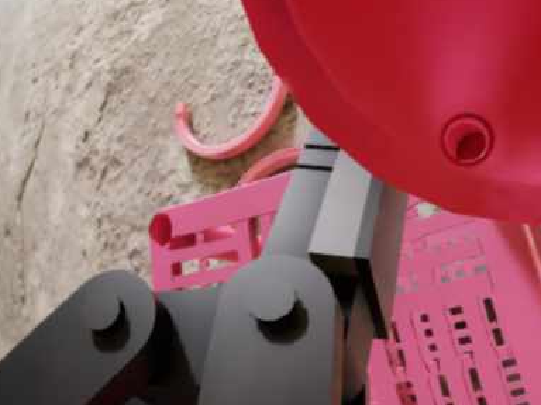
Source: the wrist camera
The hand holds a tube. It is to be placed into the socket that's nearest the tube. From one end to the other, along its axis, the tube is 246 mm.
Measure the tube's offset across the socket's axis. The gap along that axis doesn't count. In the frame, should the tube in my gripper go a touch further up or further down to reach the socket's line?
up

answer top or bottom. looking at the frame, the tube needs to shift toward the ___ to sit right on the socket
top

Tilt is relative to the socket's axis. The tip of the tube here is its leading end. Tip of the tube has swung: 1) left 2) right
1

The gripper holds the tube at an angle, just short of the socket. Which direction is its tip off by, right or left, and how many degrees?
Left, 13 degrees

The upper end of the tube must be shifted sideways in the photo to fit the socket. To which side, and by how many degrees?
Left, 13°

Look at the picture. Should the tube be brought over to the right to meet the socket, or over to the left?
left

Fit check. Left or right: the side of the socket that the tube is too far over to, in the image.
Right

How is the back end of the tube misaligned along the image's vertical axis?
Tilted down
